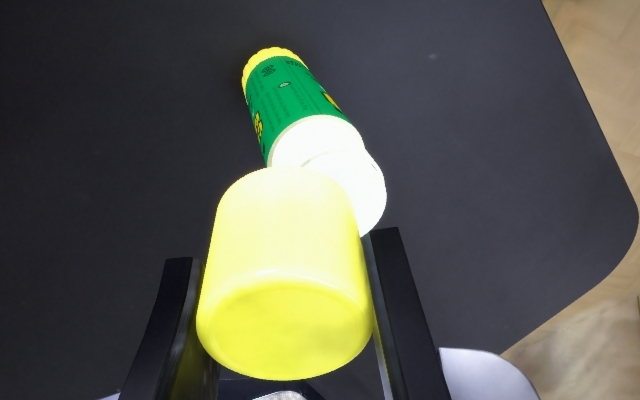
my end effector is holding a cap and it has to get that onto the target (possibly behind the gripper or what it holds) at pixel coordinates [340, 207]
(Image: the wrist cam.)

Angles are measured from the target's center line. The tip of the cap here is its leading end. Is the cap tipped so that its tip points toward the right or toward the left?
Its tip points toward the right.
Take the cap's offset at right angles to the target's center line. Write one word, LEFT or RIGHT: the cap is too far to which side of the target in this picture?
LEFT
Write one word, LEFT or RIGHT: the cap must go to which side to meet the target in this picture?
RIGHT
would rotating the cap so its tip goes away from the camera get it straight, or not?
yes
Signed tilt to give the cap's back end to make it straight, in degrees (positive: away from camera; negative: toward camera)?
-3°
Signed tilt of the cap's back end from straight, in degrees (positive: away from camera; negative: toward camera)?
+3°
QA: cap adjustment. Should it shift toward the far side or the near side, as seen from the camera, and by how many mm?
Far side, 7 mm
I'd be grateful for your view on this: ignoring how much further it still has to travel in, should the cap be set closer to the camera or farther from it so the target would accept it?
farther
